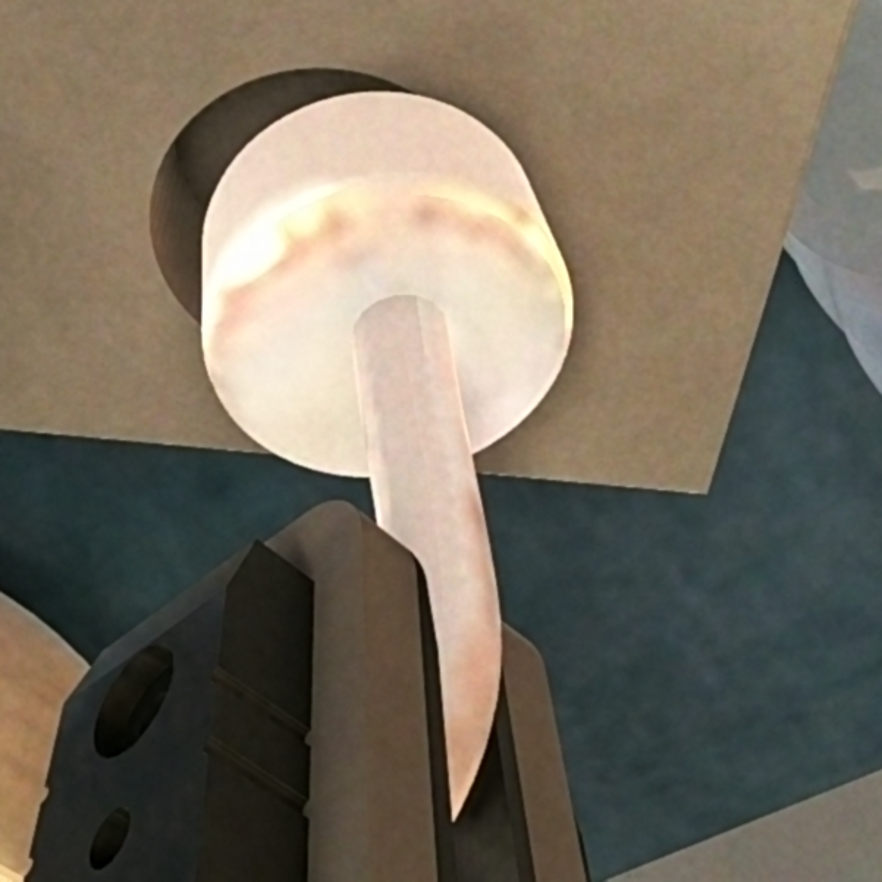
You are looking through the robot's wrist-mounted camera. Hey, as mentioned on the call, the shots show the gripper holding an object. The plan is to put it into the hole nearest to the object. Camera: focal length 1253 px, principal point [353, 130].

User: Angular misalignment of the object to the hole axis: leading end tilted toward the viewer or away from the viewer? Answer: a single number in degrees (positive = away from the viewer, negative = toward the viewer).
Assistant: -5
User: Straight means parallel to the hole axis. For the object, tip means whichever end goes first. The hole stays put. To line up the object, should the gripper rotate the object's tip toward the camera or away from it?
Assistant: Rotate the tip 5° away from the camera.
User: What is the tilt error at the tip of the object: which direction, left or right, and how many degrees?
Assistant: Left, 4°
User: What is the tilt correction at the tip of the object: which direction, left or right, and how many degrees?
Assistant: Right, 4°
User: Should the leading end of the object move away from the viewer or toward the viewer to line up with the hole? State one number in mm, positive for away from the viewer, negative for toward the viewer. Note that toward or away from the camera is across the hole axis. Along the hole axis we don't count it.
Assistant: 0.6
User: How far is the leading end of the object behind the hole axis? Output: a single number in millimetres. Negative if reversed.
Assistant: -0.6
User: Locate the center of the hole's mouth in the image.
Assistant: [319, 226]
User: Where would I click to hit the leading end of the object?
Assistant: [369, 231]
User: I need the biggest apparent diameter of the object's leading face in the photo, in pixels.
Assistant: 327
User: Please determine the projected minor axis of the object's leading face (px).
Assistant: 271
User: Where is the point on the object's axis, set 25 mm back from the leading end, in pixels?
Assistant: [404, 411]
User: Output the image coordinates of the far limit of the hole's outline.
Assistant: [324, 368]
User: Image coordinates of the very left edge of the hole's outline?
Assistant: [149, 230]
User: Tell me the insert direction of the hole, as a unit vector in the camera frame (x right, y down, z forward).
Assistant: [-0.02, -0.41, 0.91]
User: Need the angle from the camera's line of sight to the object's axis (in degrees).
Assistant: 34
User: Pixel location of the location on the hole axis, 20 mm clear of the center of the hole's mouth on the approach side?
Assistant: [318, 344]
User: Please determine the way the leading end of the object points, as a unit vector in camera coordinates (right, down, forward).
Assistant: [-0.10, -0.48, 0.87]
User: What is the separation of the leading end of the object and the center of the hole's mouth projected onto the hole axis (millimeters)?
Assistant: 2.4
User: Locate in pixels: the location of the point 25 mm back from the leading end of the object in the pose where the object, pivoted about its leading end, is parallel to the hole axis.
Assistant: [379, 391]
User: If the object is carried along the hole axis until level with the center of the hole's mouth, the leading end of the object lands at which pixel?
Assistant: [368, 219]
